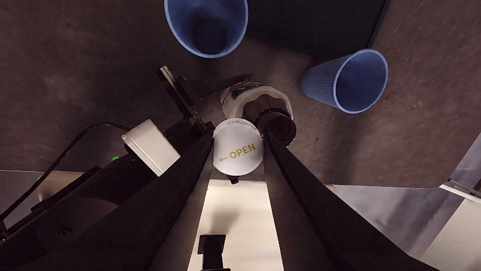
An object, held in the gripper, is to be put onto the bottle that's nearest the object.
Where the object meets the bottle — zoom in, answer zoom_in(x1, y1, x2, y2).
zoom_in(100, 40, 310, 250)
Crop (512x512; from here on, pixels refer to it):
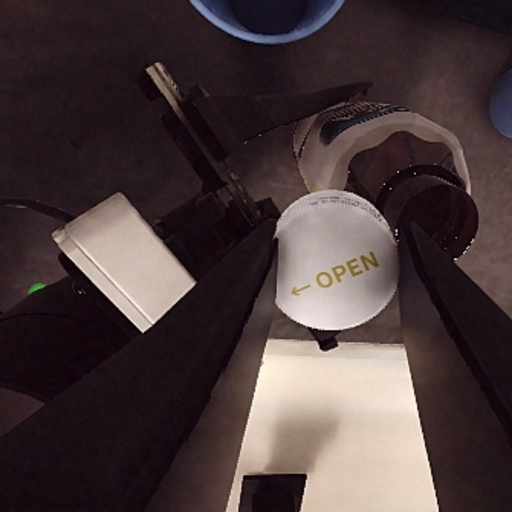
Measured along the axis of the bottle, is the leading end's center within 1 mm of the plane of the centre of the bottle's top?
no
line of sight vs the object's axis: 23 degrees
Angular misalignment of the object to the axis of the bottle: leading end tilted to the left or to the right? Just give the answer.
right
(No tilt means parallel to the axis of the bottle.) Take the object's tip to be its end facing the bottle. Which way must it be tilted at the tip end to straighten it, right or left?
left
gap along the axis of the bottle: 0.0060 m
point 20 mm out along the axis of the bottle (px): (473, 255)
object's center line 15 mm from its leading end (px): (332, 274)
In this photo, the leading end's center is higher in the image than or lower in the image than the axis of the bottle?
lower
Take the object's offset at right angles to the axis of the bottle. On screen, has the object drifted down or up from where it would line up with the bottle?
Down
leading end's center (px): (331, 247)
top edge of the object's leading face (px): (331, 189)
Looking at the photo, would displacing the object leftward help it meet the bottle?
No
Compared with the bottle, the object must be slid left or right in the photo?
Right
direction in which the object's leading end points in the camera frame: [-0.03, -0.36, 0.93]
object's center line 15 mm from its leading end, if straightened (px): (341, 272)
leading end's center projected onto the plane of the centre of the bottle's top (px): (328, 238)
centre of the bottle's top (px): (438, 227)
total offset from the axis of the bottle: 0.0309 m
